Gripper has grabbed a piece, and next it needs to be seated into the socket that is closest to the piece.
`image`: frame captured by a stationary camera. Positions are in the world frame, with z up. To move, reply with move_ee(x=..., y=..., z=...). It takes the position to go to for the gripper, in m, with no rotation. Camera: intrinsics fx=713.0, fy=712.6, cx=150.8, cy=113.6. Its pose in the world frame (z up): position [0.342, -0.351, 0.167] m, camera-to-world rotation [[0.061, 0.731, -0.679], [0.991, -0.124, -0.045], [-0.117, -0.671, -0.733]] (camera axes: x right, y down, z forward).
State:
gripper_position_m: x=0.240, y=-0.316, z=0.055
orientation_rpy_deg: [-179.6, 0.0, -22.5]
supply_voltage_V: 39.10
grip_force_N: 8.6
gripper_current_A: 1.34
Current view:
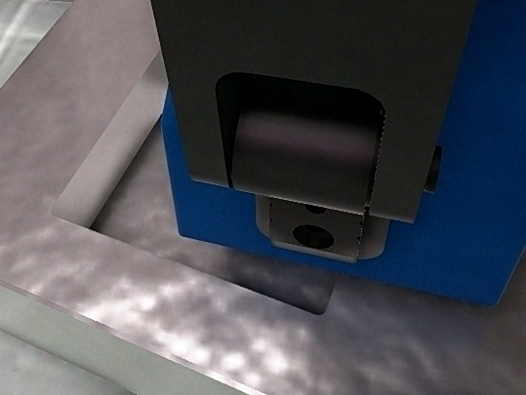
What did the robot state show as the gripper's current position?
x=0.240, y=-0.316, z=0.055
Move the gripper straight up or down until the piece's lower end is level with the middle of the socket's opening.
move_ee(x=0.240, y=-0.316, z=0.049)
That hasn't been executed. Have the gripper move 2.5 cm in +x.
move_ee(x=0.265, y=-0.316, z=0.055)
